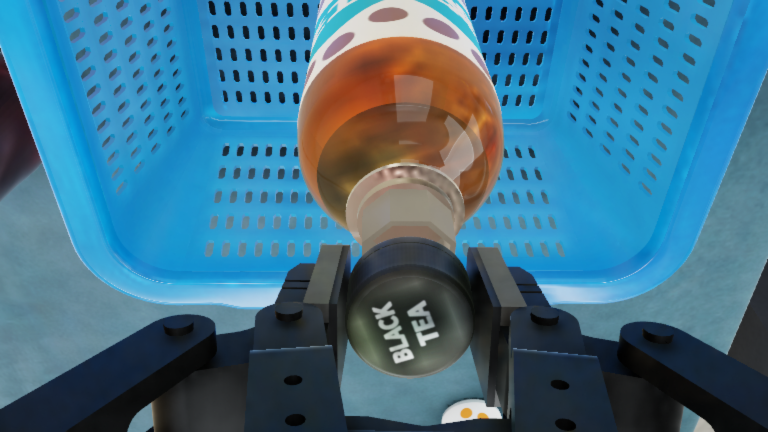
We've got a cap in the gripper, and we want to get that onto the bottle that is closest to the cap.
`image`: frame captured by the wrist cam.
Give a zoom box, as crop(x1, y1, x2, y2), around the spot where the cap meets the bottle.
crop(280, 160, 500, 380)
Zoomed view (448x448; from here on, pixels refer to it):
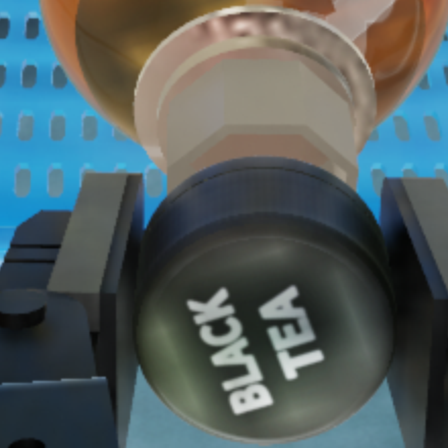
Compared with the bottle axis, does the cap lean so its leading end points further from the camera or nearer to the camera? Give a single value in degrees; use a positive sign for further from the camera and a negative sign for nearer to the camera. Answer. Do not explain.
+15
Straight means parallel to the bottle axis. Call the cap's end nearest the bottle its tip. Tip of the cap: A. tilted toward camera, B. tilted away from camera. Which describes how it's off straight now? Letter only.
B
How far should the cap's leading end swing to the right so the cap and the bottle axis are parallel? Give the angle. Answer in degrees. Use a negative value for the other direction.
-1
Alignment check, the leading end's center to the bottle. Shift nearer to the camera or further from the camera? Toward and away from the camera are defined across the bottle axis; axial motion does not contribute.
Nearer
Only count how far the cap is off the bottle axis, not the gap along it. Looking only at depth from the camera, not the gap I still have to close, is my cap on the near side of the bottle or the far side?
It's on the far side.
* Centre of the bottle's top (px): (260, 199)
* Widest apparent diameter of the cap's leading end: 249 px
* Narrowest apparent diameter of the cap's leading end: 219 px
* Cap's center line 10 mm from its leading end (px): (264, 311)
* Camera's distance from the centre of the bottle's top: 16.1 cm
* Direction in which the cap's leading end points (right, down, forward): [0.02, -0.38, 0.93]
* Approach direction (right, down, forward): [-0.01, -0.61, 0.79]
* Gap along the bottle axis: 6 mm
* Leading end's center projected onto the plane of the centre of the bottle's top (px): (260, 232)
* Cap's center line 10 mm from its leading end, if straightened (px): (266, 329)
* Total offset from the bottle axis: 5 mm
